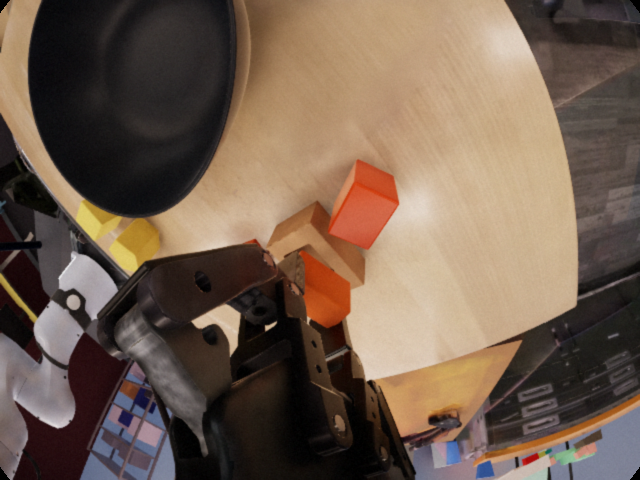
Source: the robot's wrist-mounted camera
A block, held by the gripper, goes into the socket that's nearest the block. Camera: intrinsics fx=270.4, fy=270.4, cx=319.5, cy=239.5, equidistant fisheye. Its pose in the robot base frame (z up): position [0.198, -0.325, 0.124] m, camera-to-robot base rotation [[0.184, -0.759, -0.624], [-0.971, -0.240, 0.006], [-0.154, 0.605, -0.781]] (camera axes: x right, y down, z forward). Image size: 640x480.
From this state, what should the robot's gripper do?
Swing the block's back end 12° farther from the camera, pivoting on its leading end. Twist it 17° clockwise, as seen from its back end. Move the block 3.3 mm left and 15.7 mm farther from the camera. Then push it straight in.
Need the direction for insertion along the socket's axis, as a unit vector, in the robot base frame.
[0.00, 0.00, -1.00]
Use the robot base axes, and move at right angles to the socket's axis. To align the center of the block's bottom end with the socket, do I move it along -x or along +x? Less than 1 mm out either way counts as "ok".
-x
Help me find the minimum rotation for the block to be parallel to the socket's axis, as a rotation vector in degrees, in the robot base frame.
[-1, -12, 0]
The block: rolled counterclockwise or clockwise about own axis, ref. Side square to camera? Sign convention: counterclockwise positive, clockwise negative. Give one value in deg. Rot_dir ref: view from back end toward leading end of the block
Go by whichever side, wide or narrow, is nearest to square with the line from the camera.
-28
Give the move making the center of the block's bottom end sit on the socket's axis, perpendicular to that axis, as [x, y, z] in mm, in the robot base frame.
[-15.7, 3.1, 0.0]
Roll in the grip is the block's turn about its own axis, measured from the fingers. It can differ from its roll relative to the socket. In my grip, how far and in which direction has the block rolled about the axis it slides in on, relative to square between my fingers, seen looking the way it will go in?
20° counterclockwise
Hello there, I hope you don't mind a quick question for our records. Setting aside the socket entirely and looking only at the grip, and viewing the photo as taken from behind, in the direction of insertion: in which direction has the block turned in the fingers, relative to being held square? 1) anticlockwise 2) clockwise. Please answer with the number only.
1
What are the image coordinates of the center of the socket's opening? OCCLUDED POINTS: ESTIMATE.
(314, 269)
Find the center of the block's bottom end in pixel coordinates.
(318, 276)
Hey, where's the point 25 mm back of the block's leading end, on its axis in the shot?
(313, 302)
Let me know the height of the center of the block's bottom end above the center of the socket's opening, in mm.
20.5 mm
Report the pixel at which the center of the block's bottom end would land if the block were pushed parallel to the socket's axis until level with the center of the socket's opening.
(323, 254)
